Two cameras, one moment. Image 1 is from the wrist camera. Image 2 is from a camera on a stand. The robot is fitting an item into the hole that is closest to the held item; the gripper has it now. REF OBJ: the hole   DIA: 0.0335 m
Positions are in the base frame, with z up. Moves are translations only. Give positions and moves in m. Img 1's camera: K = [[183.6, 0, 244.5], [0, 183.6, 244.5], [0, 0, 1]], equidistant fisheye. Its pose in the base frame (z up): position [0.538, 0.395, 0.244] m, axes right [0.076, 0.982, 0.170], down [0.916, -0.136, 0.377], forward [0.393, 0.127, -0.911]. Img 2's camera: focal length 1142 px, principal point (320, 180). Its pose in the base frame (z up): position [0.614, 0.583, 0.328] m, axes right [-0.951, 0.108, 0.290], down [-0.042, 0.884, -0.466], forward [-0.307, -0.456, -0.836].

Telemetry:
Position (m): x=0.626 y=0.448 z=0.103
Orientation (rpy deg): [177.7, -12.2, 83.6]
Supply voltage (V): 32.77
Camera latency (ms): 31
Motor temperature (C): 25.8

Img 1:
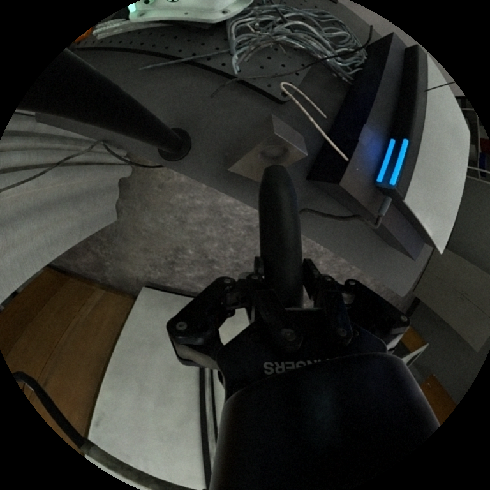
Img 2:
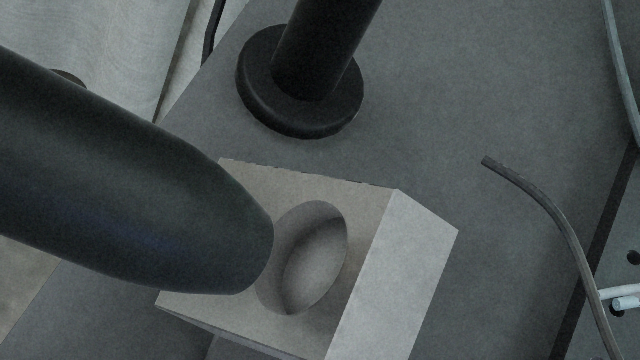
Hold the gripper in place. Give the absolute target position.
x=0.626 y=0.448 z=0.103
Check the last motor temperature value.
25.8 C
